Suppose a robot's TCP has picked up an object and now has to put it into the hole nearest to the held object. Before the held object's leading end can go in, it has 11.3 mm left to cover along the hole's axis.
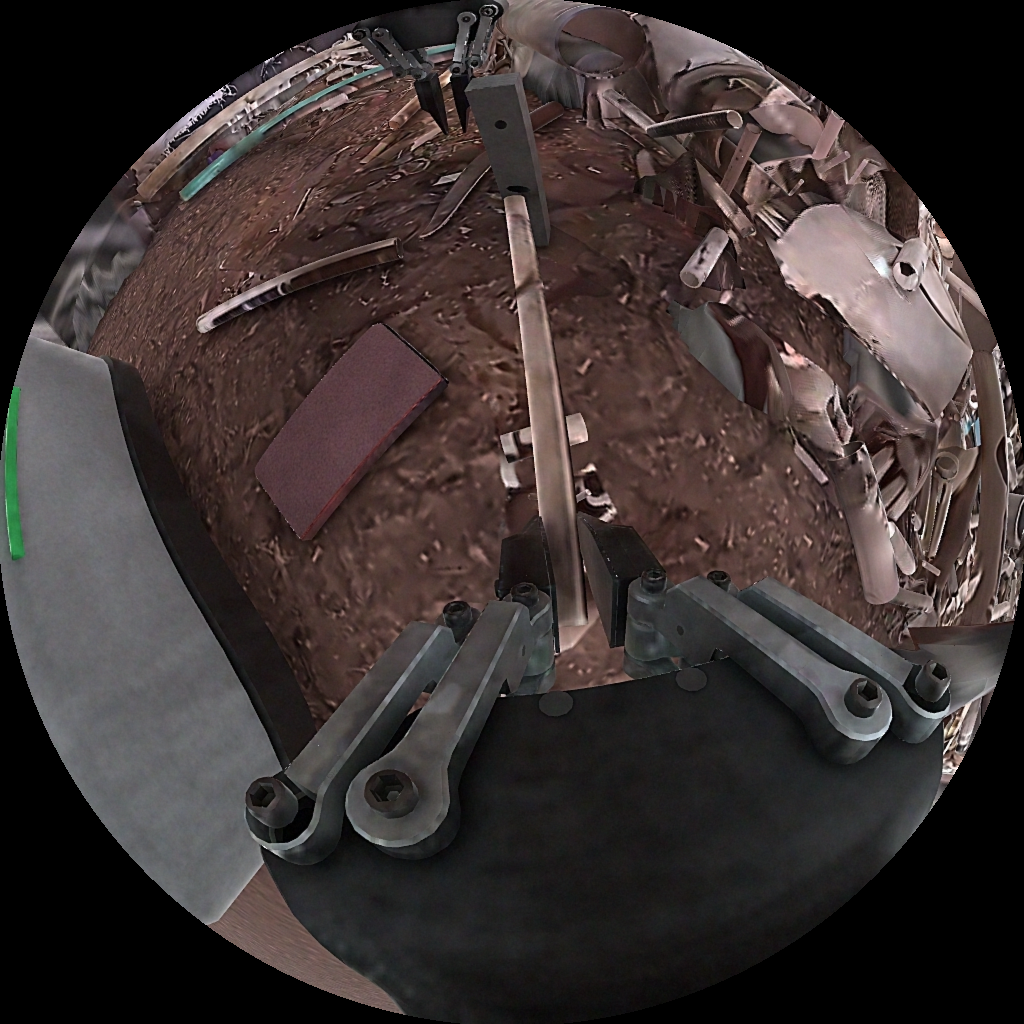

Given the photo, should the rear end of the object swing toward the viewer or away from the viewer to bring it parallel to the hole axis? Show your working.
Leading end at [513, 197]
50 mm back along its center line: [520, 231]
If it were straight, that would be at [503, 245]
The difference has a component of 13.5 px toward the viewer
At about 1.02 px/mm, that's 13.5 / 1.02 = 13.2 mm
Its rear end leans asin(13.2 / 50) = 15° that way, so its leading end points away from the viewer
Answer: Away
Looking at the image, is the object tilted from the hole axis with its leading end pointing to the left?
Yes
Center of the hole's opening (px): [518, 189]
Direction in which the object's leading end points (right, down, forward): [-0.07, -0.97, 0.22]
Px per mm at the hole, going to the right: 1.4
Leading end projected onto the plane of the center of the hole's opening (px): [515, 188]
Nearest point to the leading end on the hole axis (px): [516, 198]
